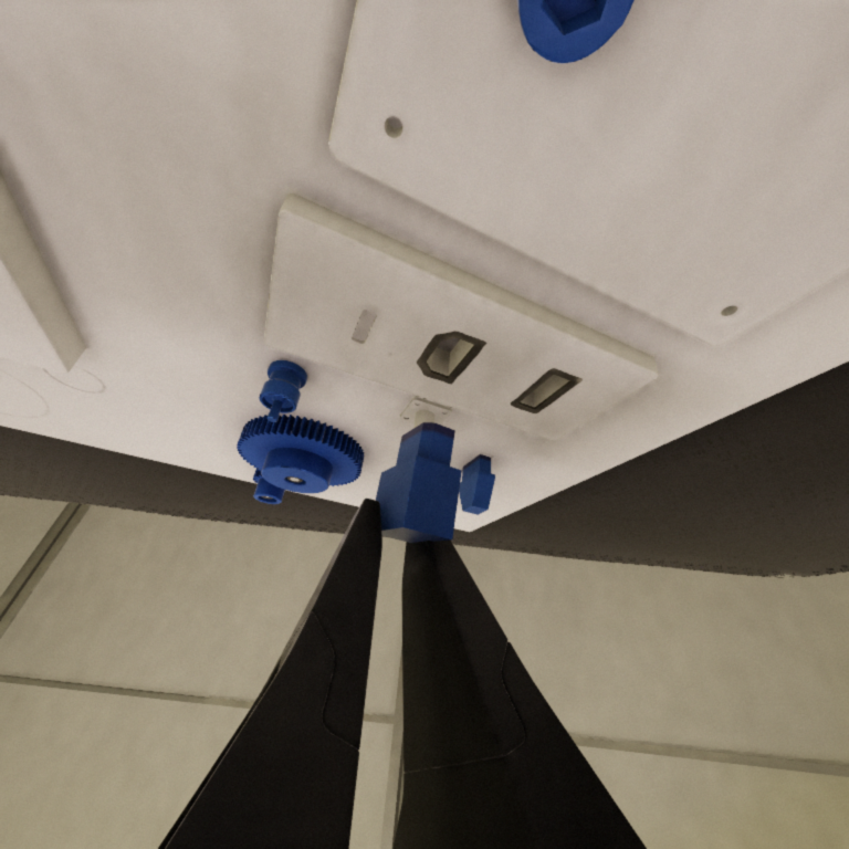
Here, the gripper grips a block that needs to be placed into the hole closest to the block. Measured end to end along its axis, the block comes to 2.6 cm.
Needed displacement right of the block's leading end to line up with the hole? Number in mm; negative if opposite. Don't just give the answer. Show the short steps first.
Leading end at [425, 434], hole at [447, 357]
Gap along the axis ≈ 32.1 mm
Pushed straight in, it lands at [435, 342]
Its miss has a component of 13.5 px left
Scale that way ≈ 3.24 px/mm
Offset = 13.5 / 3.24 = 4.2 mm
=> 4.2
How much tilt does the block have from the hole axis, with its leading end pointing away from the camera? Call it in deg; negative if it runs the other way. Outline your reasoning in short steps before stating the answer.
Leading end at [425, 434]
20 mm back along its center line: [411, 510]
If it were straight, that would be at [417, 508]
The difference has a component of 3.8 px away from the camera
At about 1.41 px/mm, that's 3.8 / 1.41 = 2.7 mm
Its tail end leans asin(2.7 / 20) = 8° that way, so its leading end points towards the camera
=> -8
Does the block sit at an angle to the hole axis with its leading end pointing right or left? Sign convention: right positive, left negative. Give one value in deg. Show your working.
Leading end at [425, 434]
20 mm back along its center line: [411, 510]
If it were straight, that would be at [417, 508]
The difference has a component of 6.0 px left
At about 4.24 px/mm, that's 6.0 / 4.24 = 1.4 mm
Its tail end leans asin(1.4 / 20) = 4° that way, so its leading end points right
=> 4
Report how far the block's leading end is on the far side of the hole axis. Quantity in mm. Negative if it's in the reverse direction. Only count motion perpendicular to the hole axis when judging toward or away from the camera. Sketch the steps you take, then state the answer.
Leading end at [425, 434], hole at [447, 357]
Gap along the axis ≈ 32.1 mm
Pushed straight in, it lands at [435, 342]
Its miss has a component of 14.0 px towards the camera
Scale that way ≈ 2.22 px/mm
Offset = 14.0 / 2.22 = 6.3 mm
=> -6.3
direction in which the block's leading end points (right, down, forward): [0.17, -0.90, 0.40]
